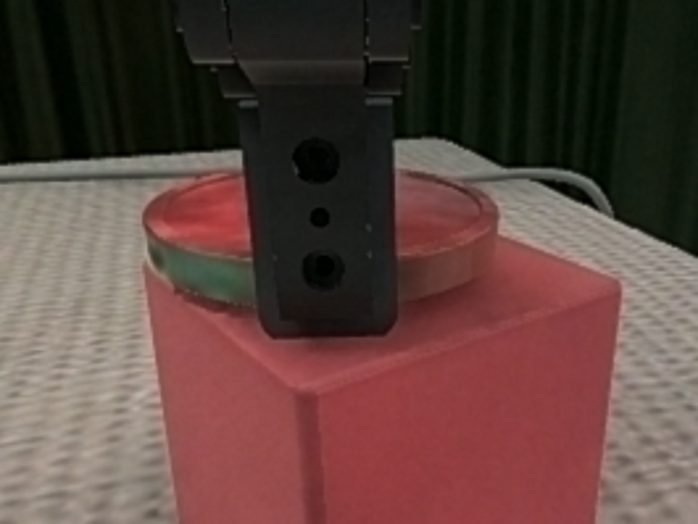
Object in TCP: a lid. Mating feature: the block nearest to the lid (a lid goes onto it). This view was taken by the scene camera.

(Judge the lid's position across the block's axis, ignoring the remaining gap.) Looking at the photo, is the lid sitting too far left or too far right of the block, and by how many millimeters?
Too far left, 9 mm

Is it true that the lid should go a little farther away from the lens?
No
